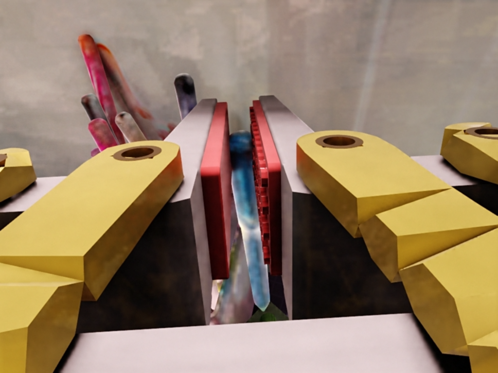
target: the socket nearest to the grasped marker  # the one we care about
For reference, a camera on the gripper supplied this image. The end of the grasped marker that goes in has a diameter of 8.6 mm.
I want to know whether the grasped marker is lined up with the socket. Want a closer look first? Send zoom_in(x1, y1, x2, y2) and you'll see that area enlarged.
zoom_in(210, 270, 310, 370)
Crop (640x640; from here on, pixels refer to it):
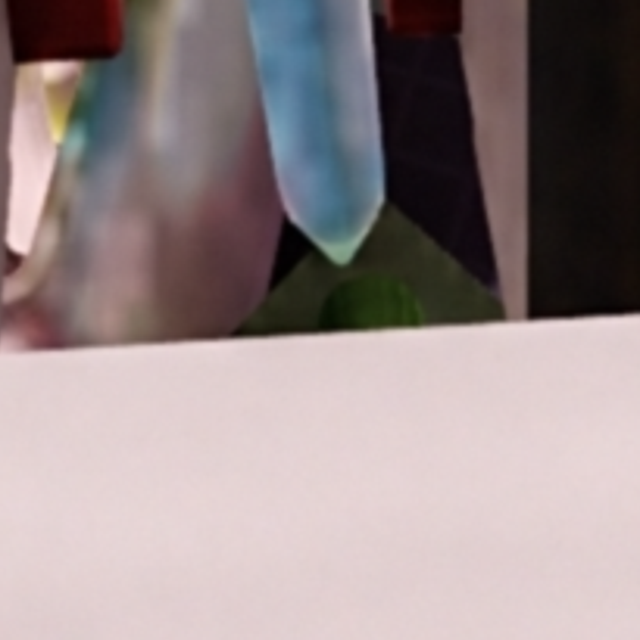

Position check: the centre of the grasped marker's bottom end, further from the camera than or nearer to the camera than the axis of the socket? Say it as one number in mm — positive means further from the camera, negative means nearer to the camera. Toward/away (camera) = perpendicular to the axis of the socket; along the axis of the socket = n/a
4

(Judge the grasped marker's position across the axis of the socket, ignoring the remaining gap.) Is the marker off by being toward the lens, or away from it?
Away from the lens, 4 mm.

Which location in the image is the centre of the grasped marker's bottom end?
(341, 255)

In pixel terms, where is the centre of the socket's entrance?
(371, 327)

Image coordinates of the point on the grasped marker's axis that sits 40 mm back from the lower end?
(314, 49)

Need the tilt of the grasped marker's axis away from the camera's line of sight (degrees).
21.7°

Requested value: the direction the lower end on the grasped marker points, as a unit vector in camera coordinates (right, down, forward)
[0.08, 0.65, 0.76]

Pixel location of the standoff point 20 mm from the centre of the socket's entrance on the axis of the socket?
(359, 245)

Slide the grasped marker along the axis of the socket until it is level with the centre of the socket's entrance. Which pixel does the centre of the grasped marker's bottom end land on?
(345, 284)
